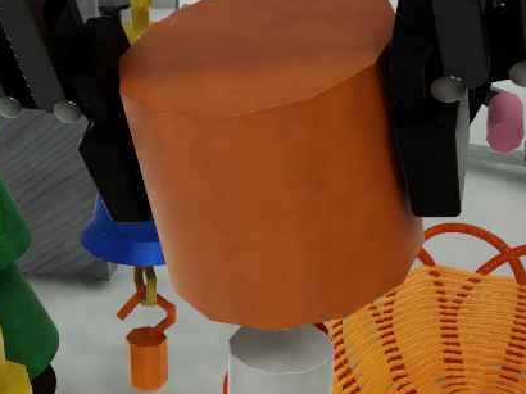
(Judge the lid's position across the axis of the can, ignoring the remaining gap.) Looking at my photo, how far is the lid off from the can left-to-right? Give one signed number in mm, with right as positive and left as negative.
+1.3 mm
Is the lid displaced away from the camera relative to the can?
Yes
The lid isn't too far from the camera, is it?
Yes, it is.
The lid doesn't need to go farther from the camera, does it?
No, it doesn't.
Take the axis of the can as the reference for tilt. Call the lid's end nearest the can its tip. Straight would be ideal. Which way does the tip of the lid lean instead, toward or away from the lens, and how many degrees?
Away from the lens, 9°
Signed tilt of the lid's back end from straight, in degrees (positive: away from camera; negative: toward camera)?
-9°
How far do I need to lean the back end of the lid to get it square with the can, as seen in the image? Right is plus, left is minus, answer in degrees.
10°
